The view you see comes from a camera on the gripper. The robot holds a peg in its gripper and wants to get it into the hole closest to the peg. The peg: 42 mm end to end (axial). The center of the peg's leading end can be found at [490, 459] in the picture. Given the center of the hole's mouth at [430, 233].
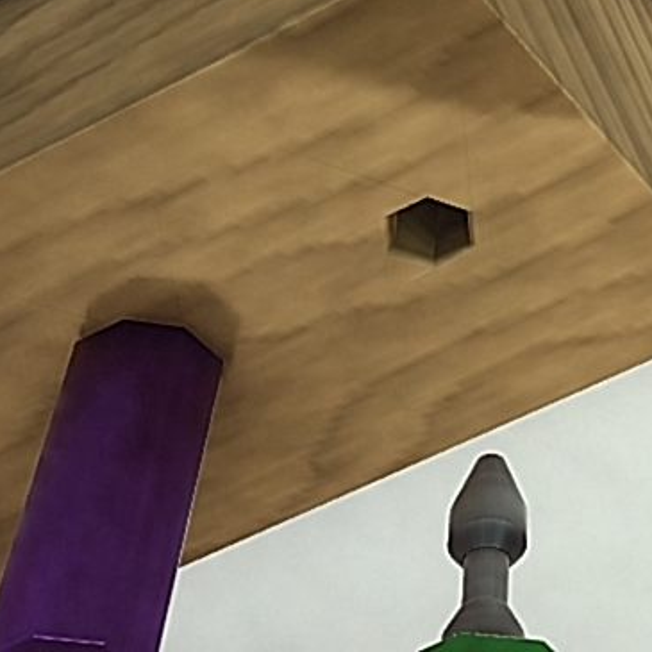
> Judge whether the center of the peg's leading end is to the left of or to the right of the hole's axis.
right
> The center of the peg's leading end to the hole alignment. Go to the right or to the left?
left
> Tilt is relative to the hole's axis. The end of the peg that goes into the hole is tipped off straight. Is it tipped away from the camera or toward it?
away
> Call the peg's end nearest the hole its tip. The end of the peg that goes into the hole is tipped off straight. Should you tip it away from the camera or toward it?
toward
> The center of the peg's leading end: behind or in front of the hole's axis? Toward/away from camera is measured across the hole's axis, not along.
in front
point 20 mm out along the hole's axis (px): [411, 462]
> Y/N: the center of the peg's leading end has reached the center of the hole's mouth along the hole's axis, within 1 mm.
no
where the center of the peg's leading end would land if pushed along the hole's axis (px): [503, 151]
